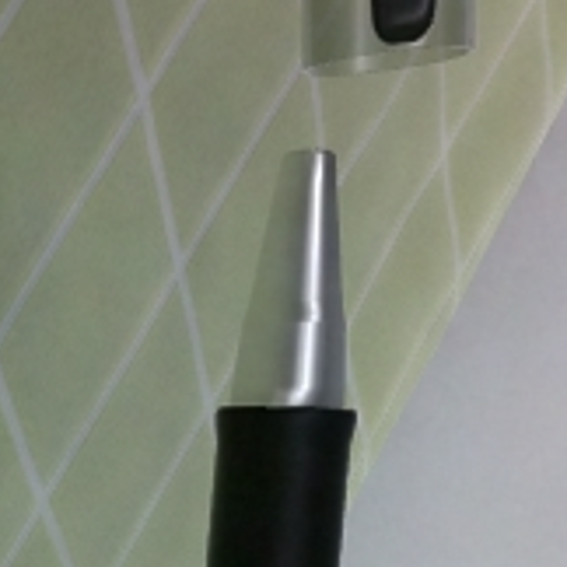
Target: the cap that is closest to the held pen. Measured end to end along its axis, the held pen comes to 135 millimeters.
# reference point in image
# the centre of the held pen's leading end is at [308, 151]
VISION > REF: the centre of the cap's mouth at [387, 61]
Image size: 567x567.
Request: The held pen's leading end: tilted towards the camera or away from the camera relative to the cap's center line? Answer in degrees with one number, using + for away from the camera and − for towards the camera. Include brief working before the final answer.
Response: If it were straight, the held pen would be seen about 85° from end-on
It's seen about 82° from end-on
Its rear end leans 85 - 82 = 3° towards the camera, so its leading end points away from the camera
Answer: 3

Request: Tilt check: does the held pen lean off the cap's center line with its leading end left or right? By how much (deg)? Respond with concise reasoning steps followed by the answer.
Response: Leading end at [308, 151]
20 mm back along its center line: [279, 482]
If it were straight, that would be at [310, 481]
The difference has a component of 30.9 px left
At about 16.62 px/mm, that's 30.9 / 16.62 = 1.9 mm
Its rear end leans asin(1.9 / 20) = 5° that way, so its leading end points right
Answer: right, 5°

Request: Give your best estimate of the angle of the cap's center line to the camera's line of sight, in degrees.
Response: 83°

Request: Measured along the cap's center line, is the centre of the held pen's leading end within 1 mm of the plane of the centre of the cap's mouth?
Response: no

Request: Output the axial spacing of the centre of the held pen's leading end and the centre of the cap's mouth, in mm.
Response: 4.6 mm

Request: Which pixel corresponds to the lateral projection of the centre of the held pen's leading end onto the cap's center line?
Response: [387, 142]

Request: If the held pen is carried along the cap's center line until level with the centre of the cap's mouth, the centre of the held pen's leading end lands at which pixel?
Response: [308, 72]

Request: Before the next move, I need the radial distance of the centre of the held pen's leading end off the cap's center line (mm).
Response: 4.5 mm
